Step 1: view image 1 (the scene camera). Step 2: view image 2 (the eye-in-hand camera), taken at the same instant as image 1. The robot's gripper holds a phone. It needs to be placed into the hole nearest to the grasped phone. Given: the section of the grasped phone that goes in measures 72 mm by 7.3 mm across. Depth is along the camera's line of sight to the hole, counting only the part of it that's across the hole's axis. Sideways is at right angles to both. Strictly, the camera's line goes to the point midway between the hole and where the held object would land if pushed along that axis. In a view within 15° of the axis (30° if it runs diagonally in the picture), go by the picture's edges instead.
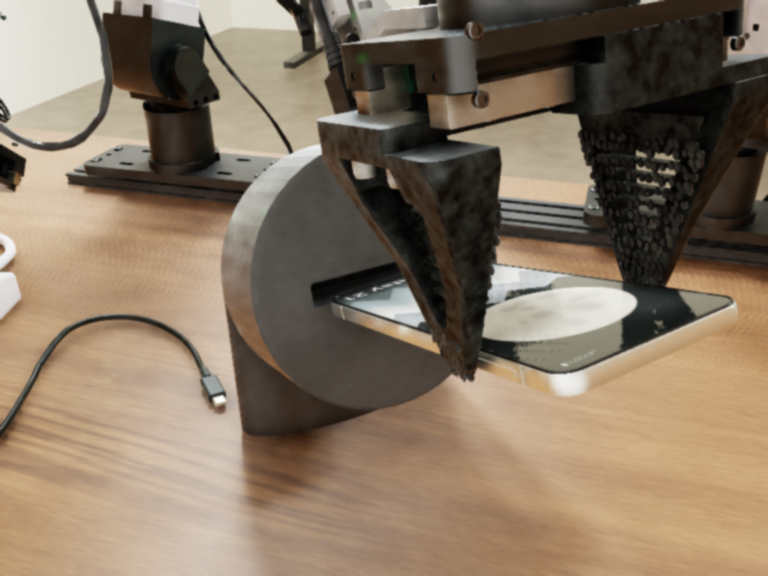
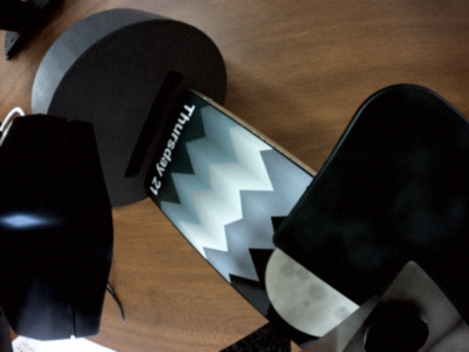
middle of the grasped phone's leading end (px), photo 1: [394, 284]
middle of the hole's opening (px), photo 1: [383, 276]
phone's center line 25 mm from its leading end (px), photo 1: [420, 290]
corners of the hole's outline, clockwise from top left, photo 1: [309, 284], [448, 247], [451, 270], [314, 308]
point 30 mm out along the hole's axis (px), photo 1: [412, 284]
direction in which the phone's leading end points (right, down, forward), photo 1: [-0.44, -0.11, 0.89]
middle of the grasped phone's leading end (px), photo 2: [163, 140]
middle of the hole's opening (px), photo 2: [150, 128]
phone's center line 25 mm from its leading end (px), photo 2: [188, 163]
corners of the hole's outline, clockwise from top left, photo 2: [169, 69], [183, 75], [137, 176], [123, 177]
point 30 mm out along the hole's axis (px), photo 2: [178, 154]
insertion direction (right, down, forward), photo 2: [-0.70, -0.60, 0.38]
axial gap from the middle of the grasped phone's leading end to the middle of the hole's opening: 13.0 mm
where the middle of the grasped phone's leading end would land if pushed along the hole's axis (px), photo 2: [152, 129]
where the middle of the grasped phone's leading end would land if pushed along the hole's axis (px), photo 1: [382, 281]
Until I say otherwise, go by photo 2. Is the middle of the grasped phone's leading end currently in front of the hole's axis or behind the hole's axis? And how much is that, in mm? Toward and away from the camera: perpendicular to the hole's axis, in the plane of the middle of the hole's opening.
behind, 2.2 mm
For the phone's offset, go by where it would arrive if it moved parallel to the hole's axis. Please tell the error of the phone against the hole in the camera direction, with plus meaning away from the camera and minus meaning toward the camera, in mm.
+2.2 mm
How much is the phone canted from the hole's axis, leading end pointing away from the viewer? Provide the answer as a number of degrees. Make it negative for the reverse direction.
+1.2
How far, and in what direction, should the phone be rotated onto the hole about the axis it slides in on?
2.4 degrees clockwise
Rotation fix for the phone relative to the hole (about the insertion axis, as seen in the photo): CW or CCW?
CW
